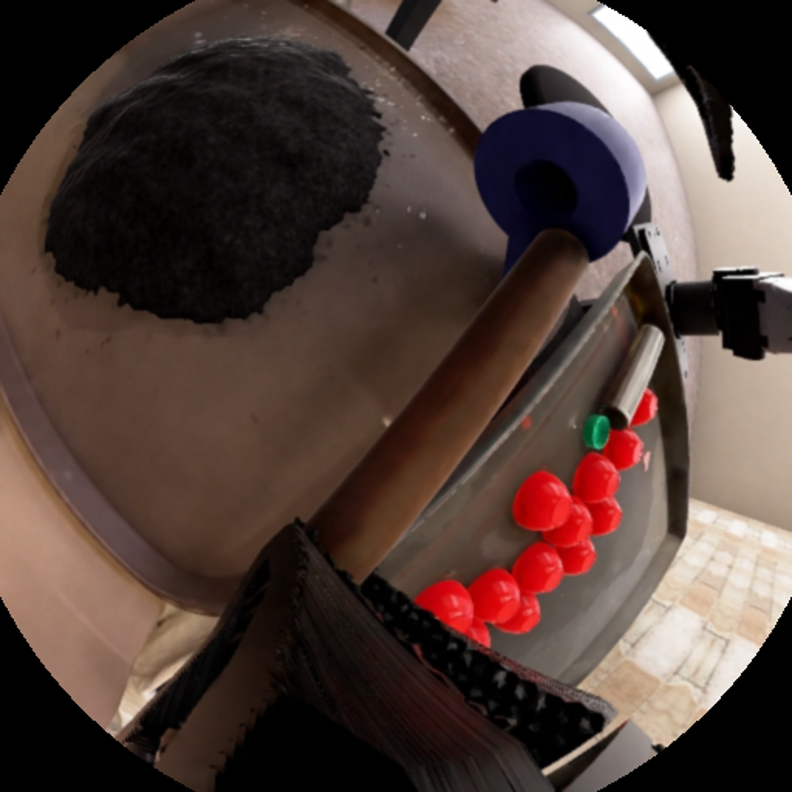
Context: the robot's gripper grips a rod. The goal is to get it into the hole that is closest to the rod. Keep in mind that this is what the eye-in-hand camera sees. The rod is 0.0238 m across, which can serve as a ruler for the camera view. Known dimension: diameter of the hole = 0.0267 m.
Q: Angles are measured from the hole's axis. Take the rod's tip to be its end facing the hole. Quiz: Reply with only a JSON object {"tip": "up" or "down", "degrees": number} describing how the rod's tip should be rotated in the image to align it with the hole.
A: {"tip": "down", "degrees": 5}
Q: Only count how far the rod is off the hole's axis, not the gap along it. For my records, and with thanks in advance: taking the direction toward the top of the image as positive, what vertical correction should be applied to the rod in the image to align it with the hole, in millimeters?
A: +21.6 mm
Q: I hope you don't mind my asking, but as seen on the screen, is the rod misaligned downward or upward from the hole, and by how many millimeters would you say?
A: Downward, 21.6 mm
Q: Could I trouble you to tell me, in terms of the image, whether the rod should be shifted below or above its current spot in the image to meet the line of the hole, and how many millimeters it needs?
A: Above, 21.6 mm
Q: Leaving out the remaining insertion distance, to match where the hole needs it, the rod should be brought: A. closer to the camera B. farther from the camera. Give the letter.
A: A
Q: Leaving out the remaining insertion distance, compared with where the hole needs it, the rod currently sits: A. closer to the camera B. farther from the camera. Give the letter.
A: B
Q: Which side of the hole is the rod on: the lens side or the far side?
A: the far side
